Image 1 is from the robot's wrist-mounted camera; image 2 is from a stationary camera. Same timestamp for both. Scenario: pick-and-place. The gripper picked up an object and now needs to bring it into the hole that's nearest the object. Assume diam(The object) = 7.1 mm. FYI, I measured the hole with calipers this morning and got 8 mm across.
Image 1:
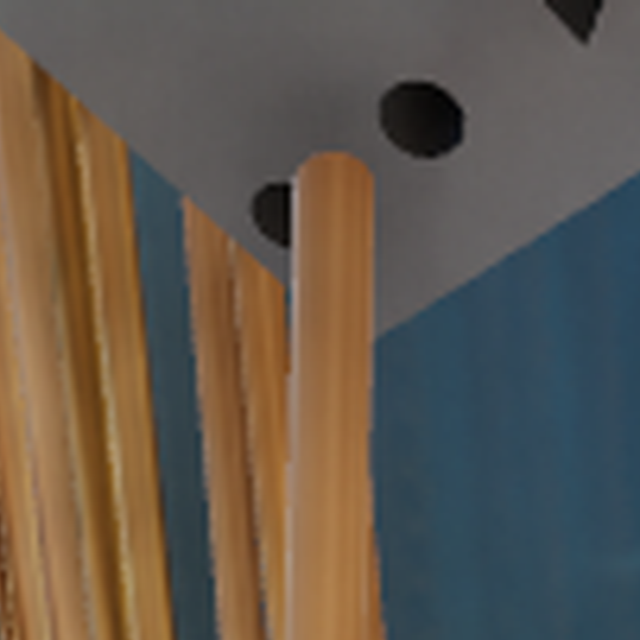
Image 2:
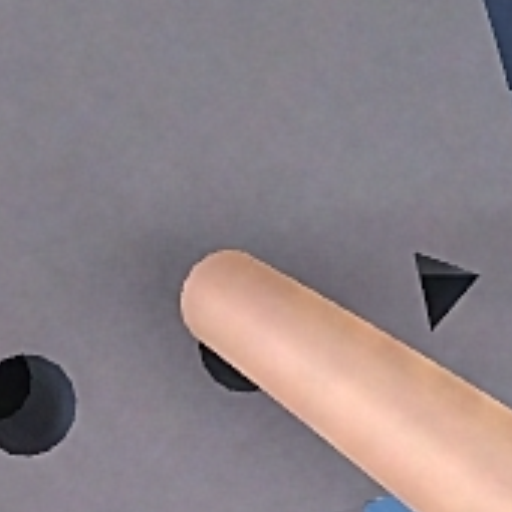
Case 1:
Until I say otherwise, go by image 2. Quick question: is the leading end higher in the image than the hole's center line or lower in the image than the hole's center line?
higher
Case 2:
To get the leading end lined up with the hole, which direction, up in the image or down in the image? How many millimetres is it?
down, 3.3 mm
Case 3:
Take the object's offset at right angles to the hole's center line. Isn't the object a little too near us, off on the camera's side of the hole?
Yes
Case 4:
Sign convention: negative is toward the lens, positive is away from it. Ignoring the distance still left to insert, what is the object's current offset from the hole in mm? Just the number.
-5.1
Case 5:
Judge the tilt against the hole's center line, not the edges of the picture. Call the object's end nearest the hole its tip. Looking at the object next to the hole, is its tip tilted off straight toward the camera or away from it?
Its tip is tilted off toward the camera.
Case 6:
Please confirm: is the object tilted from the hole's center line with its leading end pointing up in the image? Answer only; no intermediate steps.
yes
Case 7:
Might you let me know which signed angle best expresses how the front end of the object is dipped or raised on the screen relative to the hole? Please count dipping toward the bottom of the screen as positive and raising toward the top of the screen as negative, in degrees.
-13°
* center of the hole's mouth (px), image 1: (421, 120)
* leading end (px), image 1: (334, 177)
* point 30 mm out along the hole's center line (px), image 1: (344, 386)
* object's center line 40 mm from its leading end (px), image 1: (326, 599)
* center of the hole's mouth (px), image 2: (246, 342)
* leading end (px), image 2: (223, 296)
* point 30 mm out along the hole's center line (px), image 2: (413, 370)
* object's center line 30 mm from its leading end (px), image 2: (447, 451)
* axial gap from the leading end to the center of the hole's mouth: 8.8 mm
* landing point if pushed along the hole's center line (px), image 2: (190, 295)
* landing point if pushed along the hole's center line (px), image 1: (356, 102)
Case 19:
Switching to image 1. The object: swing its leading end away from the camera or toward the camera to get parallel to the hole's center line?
away
